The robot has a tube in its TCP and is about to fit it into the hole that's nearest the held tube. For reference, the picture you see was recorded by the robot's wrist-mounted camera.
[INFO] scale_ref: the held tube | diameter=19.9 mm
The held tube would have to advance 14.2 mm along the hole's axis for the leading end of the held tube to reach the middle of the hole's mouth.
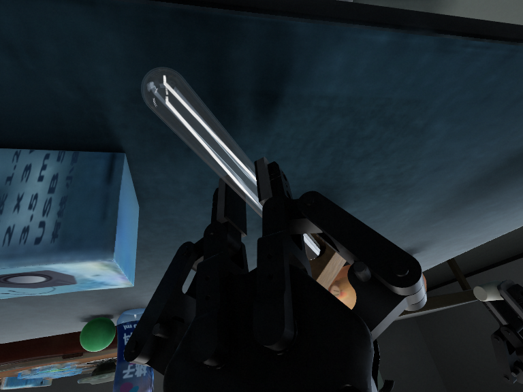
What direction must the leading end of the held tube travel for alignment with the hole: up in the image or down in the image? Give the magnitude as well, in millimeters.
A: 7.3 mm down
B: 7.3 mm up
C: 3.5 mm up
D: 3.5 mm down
B

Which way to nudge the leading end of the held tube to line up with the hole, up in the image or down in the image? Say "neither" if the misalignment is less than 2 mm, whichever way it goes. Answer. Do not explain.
up

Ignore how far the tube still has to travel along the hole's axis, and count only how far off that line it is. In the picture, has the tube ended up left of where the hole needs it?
Yes

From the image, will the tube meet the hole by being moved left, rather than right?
No

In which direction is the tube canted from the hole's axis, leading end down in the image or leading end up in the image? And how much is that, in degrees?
down, 6.9°

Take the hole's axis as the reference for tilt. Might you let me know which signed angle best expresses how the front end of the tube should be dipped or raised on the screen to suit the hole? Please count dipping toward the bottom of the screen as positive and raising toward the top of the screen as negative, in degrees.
-6.9°

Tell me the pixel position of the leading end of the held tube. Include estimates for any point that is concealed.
(310, 250)

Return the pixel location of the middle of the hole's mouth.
(314, 246)

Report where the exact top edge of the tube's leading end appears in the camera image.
(309, 240)

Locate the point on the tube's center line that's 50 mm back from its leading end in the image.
(289, 228)

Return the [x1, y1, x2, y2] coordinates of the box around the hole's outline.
[302, 235, 326, 258]

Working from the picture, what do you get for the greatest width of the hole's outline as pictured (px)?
23 px

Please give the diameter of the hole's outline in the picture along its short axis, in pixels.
23 px

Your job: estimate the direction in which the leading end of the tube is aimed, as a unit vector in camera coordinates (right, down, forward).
[0.46, 0.51, 0.73]

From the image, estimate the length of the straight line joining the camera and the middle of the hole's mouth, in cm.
27.9 cm

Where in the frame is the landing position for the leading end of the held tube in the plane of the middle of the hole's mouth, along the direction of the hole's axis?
(313, 254)
